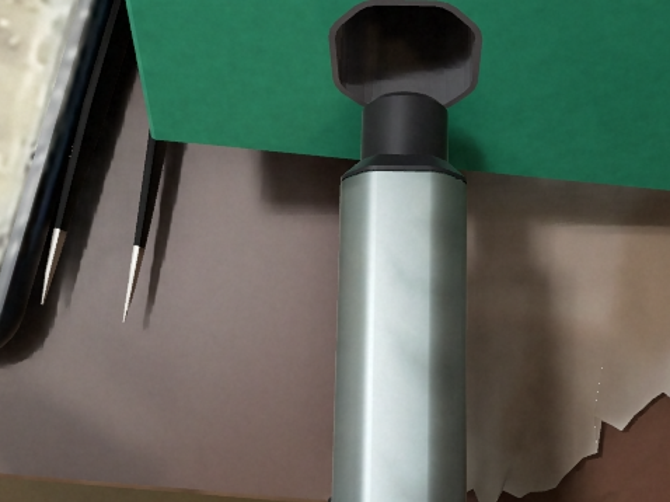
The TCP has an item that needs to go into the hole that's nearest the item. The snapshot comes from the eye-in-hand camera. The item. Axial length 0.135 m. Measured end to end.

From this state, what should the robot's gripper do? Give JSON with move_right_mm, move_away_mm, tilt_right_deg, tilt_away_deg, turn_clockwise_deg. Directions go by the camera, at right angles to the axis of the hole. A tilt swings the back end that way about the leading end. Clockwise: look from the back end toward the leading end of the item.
{"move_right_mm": -0.1, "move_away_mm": -5.4, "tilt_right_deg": 0, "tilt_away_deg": -17, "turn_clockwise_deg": 0}
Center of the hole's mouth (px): x=405, y=60
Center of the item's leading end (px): x=405, y=107
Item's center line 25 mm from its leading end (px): x=402, y=286
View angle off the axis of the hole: 45°
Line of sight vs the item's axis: 65°
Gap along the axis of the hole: 3.3 mm
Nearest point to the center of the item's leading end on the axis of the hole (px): x=405, y=78
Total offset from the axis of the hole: 5.4 mm
